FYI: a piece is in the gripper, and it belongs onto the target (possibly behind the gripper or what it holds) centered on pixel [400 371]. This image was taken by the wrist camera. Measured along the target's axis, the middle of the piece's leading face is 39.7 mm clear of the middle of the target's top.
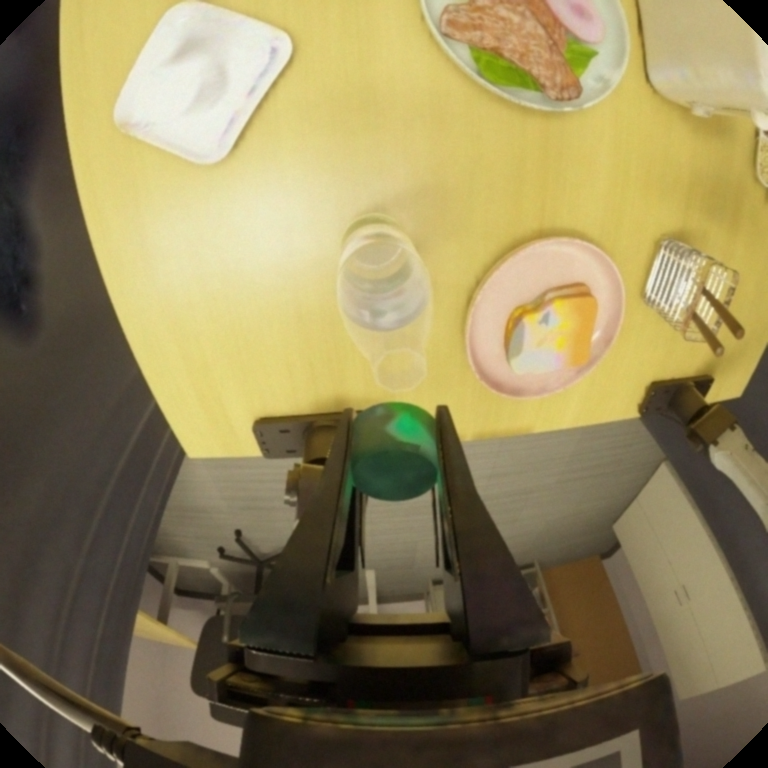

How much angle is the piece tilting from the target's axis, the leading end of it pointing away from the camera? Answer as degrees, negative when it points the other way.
1.2
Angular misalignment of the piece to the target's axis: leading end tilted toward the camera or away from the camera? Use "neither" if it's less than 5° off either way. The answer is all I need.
neither
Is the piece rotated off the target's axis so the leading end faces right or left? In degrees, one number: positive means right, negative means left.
4.9
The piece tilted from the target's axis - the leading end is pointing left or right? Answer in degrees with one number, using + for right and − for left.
4.9
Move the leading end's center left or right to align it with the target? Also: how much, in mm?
right, 6.4 mm
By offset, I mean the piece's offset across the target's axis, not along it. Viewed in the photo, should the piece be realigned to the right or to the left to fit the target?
Right
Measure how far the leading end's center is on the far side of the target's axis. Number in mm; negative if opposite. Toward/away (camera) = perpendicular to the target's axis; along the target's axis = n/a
-2.0
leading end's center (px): (394, 436)
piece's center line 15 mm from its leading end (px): (394, 469)
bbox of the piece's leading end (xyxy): [348, 401, 439, 464]
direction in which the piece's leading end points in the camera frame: [0.01, -0.61, 0.79]
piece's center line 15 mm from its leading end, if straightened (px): (398, 469)
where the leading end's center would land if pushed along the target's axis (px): (385, 369)
